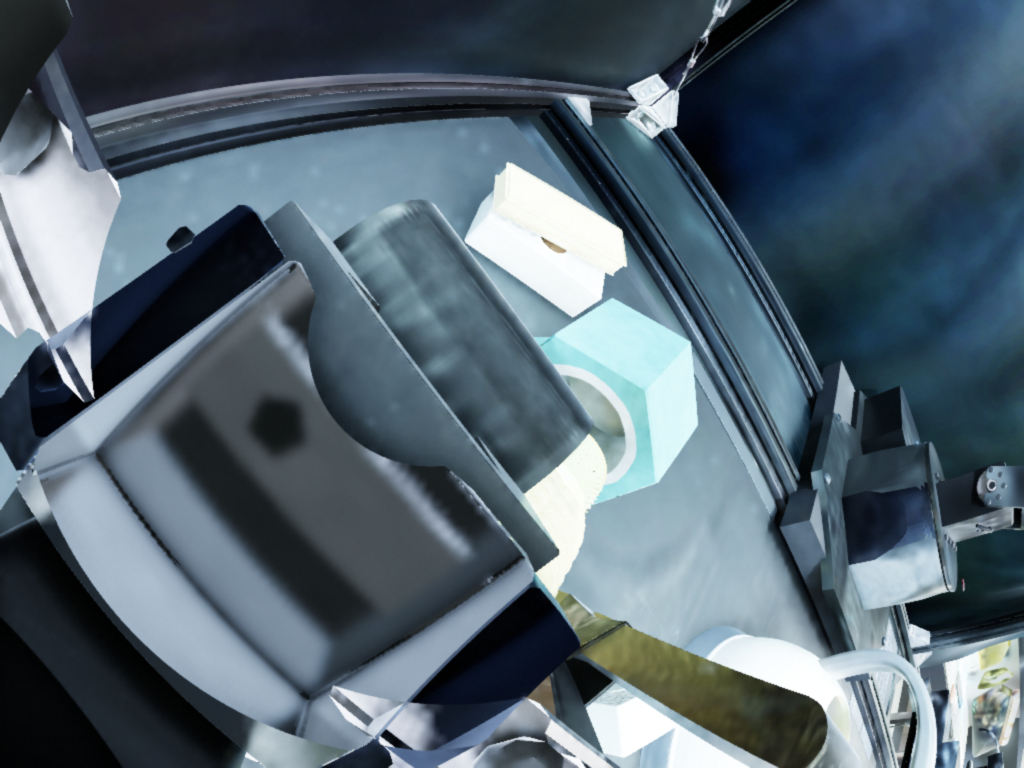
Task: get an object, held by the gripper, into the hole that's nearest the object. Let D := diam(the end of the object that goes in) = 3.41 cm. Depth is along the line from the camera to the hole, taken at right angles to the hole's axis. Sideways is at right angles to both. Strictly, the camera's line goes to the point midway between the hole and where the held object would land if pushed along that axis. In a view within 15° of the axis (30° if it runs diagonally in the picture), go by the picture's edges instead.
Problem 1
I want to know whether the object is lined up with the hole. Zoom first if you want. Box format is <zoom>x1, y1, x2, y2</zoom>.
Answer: <zoom>480, 290, 760, 570</zoom>
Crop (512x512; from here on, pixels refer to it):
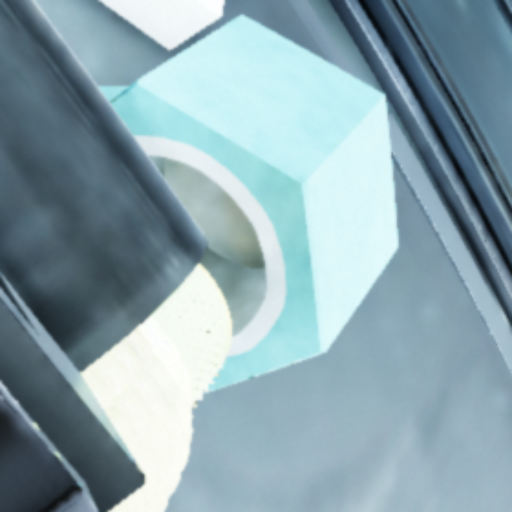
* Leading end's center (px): [150, 308]
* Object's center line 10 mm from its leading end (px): [114, 349]
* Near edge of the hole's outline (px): [230, 195]
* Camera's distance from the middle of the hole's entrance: 14.8 cm
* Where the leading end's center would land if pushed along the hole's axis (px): [227, 234]
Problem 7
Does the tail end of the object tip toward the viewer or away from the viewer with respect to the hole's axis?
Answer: Toward
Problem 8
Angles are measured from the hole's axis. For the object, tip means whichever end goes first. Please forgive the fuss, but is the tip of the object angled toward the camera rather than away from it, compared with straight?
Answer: No
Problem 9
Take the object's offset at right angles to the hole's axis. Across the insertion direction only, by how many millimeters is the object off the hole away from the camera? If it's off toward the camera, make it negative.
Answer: -12 mm
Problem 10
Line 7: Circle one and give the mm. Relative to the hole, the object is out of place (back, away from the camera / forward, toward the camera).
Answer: Forward, toward the camera, 12 mm
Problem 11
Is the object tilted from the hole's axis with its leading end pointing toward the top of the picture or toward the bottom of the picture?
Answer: Up
